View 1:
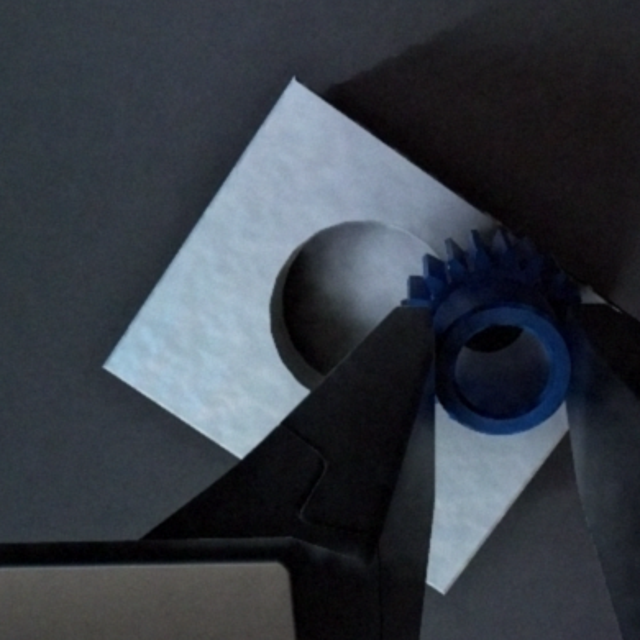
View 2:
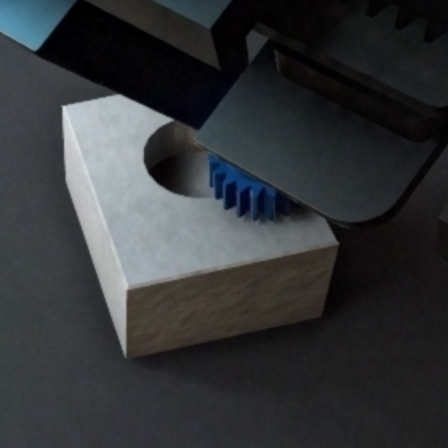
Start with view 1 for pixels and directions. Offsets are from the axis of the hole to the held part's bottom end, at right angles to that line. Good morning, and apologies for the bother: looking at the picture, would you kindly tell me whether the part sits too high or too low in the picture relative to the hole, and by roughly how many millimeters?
Too high, by 0.7 mm
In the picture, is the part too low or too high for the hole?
It's too high in the picture.
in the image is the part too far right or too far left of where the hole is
too far right
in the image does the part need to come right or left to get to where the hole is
left
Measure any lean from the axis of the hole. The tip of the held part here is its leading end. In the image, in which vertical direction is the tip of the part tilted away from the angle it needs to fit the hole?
Up
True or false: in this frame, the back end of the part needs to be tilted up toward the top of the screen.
True
